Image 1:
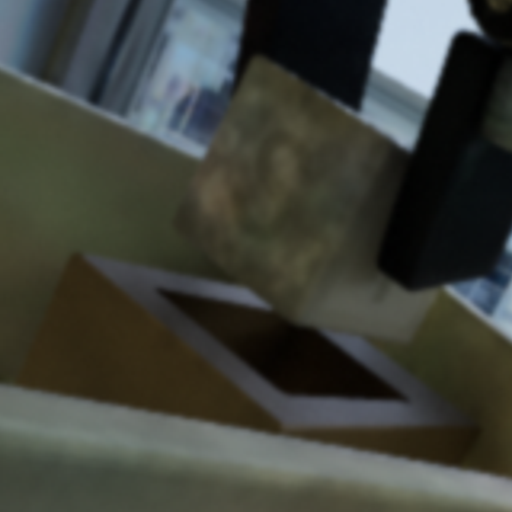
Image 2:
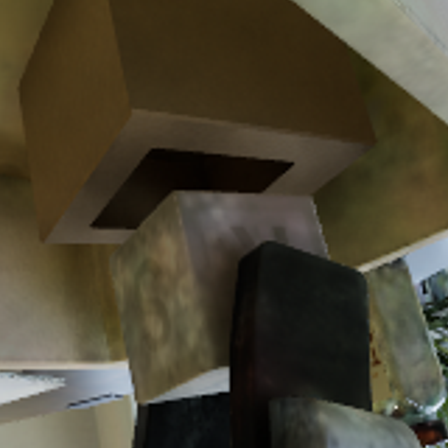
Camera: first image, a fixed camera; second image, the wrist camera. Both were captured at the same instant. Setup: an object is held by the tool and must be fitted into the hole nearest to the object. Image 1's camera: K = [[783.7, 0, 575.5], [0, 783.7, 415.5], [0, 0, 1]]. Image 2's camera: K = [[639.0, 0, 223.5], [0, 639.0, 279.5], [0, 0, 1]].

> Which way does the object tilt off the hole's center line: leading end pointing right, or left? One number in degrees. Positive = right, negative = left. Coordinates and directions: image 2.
0
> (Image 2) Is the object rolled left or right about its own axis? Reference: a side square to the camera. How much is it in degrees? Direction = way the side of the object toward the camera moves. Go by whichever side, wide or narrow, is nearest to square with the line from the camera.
34° right
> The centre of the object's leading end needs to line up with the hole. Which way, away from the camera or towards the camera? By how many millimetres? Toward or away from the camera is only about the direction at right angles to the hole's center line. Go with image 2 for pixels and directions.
3.7 mm away
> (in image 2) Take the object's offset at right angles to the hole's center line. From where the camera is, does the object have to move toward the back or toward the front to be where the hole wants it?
back
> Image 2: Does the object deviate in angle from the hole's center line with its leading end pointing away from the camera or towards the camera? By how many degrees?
2° towards
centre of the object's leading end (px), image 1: (295, 291)
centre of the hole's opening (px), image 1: (291, 348)
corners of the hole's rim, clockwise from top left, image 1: (151, 287), (297, 314), (412, 402), (284, 395)
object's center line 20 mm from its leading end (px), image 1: (352, 185)
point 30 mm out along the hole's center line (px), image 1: (372, 188)
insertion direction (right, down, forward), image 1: [-0.50, 0.84, 0.20]
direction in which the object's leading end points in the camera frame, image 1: [-0.53, 0.83, 0.19]
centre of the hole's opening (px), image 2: (189, 196)
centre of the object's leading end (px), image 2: (206, 226)
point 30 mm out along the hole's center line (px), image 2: (221, 338)
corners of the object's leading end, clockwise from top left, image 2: (172, 187), (313, 193), (231, 254), (106, 257)
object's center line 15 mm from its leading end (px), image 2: (224, 299)
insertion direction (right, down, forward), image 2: [-0.22, -0.93, 0.30]
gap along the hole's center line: 8.7 mm
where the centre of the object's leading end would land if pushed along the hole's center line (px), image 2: (197, 186)
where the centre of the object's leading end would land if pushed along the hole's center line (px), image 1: (273, 335)
